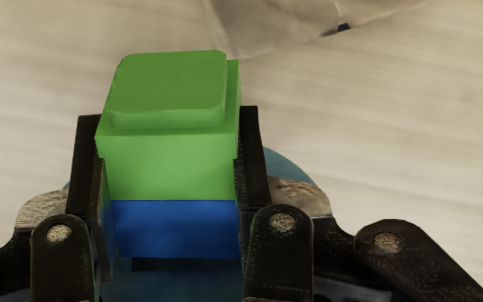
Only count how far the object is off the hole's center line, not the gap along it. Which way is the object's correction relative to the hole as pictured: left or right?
Left

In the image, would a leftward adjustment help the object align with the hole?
Yes

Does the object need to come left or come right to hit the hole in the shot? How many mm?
Left, 1.6 mm

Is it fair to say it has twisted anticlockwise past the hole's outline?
No

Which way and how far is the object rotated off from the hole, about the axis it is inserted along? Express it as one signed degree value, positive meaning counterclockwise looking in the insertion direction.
-4°

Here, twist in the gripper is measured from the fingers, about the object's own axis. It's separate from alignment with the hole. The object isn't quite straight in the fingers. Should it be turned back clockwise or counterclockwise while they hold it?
It should be turned back counterclockwise, 6 degrees.

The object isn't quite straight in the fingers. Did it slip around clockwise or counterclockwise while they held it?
It slipped around clockwise, 6 degrees.

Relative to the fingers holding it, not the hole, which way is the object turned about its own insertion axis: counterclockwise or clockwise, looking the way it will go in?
Clockwise

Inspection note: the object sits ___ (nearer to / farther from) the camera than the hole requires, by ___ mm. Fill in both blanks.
Nearer to, 1.6 mm

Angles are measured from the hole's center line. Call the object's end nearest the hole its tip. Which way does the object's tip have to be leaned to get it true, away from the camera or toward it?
Away

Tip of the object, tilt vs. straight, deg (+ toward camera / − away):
2°

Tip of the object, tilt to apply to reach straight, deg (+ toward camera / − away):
-2°
